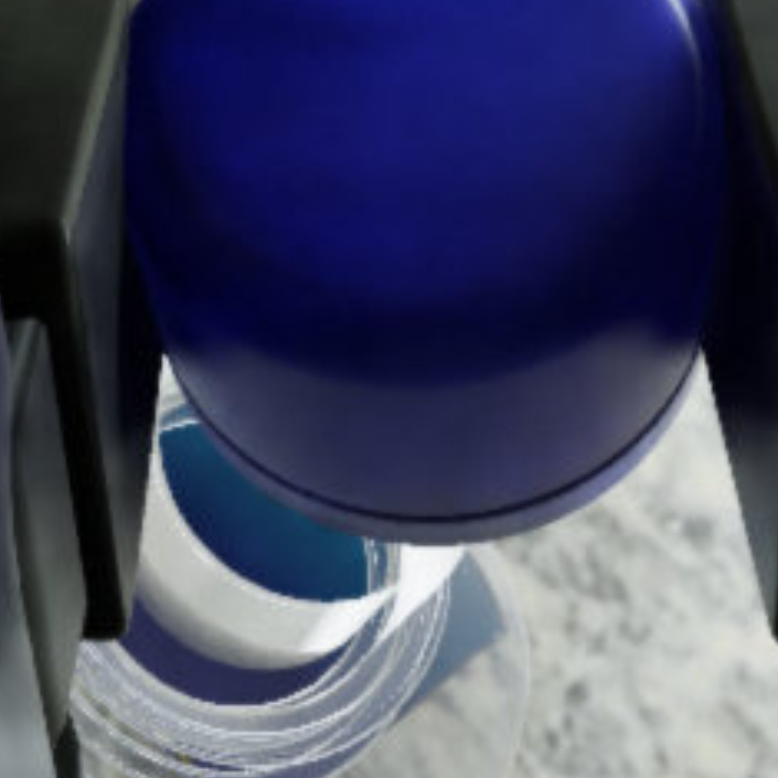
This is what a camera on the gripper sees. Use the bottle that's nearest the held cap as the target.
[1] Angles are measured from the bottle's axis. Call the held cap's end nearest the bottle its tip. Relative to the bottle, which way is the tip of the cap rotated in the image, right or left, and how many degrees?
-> Right, 21 degrees
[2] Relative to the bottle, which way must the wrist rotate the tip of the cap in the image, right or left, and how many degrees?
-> Left, 21 degrees
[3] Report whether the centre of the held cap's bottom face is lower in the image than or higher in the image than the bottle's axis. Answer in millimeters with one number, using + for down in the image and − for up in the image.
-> 2.3
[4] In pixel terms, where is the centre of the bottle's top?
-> (310, 448)
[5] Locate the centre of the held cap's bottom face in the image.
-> (428, 284)
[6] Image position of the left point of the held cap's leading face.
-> (160, 302)
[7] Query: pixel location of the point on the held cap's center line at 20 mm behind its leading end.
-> (410, 101)
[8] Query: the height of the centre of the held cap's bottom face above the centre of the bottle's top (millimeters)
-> 30.6 mm
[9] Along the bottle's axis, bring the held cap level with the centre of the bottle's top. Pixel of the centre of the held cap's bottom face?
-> (286, 477)
